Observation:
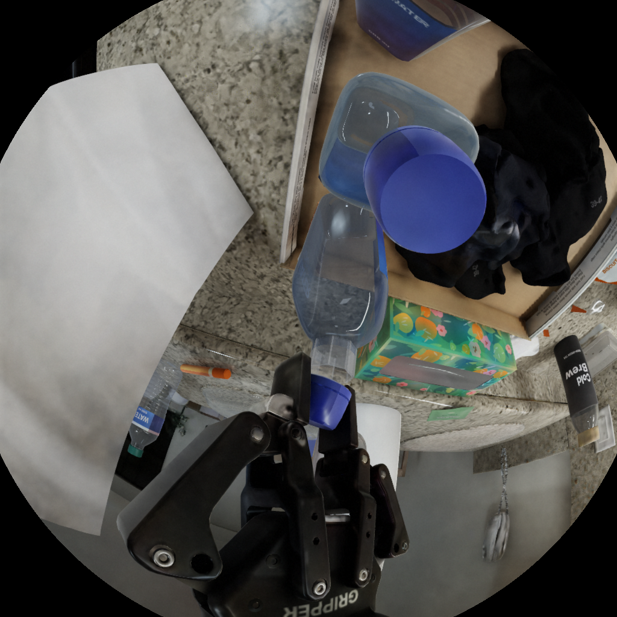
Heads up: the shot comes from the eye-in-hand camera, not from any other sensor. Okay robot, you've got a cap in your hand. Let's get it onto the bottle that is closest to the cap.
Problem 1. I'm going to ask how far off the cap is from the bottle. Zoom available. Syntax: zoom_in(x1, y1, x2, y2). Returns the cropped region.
zoom_in(270, 350, 370, 450)
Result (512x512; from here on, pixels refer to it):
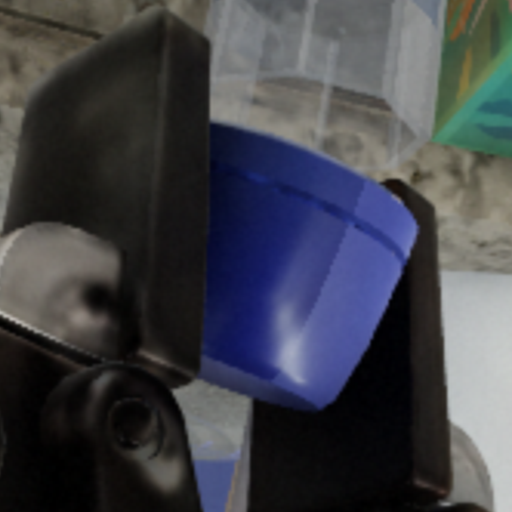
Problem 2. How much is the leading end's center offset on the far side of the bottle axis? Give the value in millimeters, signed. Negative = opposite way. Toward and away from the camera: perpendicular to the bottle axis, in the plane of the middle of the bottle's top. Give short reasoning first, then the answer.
Leading end at [275, 177], bottle at [307, 126]
Gap along the axis ≈ 5.8 mm
Pushed straight on, it lands at [284, 127]
Its miss has a component of 5.3 px away from the camera
Scale that way ≈ 3.85 px/mm
Offset = 5.3 / 3.85 = 1.4 mm
Answer: 1.4
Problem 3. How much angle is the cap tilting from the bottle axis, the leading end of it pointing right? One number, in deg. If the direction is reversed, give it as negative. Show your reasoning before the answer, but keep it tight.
Leading end at [275, 177]
20 mm back along its center line: [204, 354]
If it were straight, that would be at [239, 359]
The difference has a component of 35.4 px left
At about 10.21 px/mm, that's 35.4 / 10.21 = 3.5 mm
Its tail end leans asin(3.5 / 20) = 10° that way, so its leading end points right
Answer: 10
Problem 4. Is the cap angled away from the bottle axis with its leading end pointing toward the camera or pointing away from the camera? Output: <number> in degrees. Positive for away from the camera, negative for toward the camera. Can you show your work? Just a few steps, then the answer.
If it were straight, the cap would be seen about 68° from end-on
It's seen about 75° from end-on
Its tail end leans 75 - 68 = 7° away from the camera, so its leading end points toward the camera
Answer: -7
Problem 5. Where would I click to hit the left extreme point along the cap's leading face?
[134, 126]
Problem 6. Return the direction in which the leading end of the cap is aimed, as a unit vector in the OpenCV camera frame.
[0.37, -0.78, 0.52]
